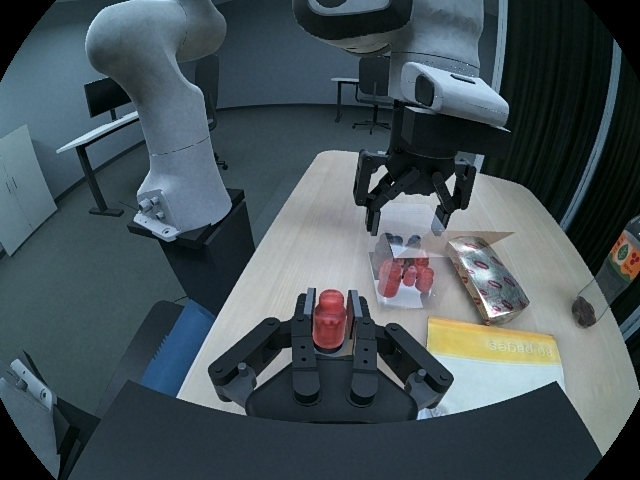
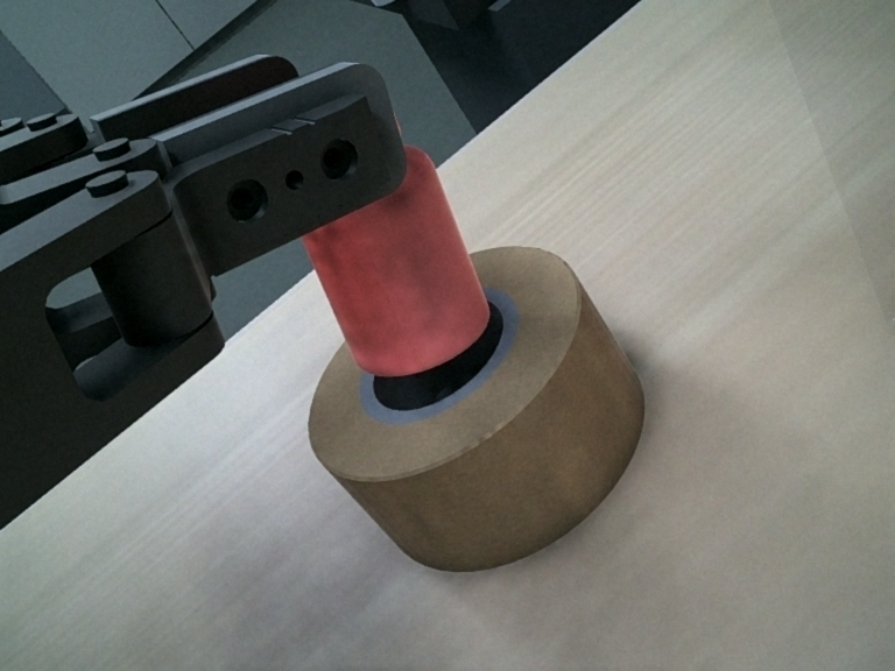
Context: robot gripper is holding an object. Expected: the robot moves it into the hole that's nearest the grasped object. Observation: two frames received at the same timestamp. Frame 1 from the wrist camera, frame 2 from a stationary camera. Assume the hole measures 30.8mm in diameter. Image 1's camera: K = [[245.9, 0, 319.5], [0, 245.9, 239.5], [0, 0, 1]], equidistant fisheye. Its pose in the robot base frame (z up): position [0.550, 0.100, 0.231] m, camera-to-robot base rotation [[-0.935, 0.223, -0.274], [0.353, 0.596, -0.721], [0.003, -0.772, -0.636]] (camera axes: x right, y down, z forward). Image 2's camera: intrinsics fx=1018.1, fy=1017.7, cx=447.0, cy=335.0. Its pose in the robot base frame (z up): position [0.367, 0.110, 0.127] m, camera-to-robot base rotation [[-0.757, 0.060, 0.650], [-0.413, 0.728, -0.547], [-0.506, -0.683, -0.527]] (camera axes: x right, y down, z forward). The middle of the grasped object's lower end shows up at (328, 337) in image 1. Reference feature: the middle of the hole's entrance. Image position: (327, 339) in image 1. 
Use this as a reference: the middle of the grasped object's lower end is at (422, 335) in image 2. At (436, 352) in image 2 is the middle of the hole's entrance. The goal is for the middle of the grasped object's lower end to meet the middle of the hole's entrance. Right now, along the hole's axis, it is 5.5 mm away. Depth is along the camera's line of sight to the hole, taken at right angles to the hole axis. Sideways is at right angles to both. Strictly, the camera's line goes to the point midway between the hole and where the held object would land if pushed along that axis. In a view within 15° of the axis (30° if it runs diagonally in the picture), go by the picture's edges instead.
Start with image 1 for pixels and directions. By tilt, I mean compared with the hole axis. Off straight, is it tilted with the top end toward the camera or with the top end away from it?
Top away

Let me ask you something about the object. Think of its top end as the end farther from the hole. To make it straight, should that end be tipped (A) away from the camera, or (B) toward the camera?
B

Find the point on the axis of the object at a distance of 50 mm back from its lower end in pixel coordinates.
(331, 297)

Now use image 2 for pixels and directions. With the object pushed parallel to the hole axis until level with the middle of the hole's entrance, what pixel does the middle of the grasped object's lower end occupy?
(436, 354)

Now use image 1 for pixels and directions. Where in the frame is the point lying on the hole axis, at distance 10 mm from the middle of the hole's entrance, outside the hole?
(328, 334)

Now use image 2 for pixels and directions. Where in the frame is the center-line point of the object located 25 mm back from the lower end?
(378, 227)

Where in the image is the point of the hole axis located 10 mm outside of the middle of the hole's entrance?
(411, 318)

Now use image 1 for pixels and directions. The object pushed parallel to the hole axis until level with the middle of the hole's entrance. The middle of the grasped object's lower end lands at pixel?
(328, 340)

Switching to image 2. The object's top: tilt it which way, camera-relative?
Toward the camera.

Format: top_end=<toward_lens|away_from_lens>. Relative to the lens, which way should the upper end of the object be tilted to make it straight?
top_end=toward_lens
